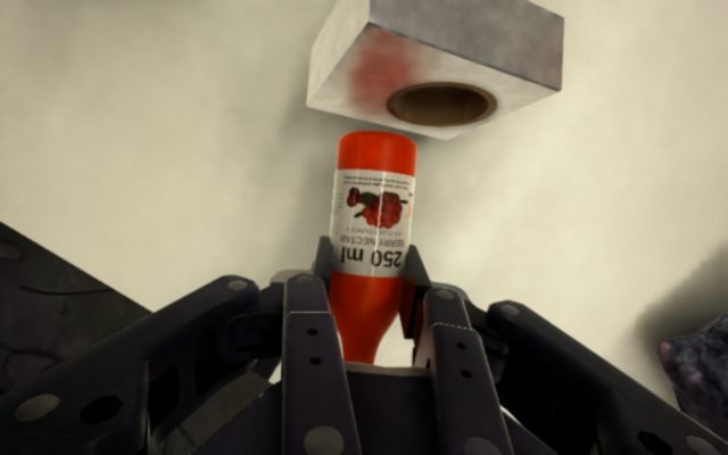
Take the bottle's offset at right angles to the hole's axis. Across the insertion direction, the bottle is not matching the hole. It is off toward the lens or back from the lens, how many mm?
Back from the lens, 12.6 mm.

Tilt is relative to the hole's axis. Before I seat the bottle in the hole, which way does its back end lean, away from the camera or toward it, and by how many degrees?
Away from the camera, by 6.1 degrees.

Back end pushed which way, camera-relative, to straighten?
Toward the camera.

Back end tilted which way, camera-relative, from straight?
Away from the camera.

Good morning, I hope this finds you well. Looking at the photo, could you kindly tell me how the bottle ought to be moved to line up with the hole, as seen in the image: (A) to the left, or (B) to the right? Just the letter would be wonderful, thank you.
B
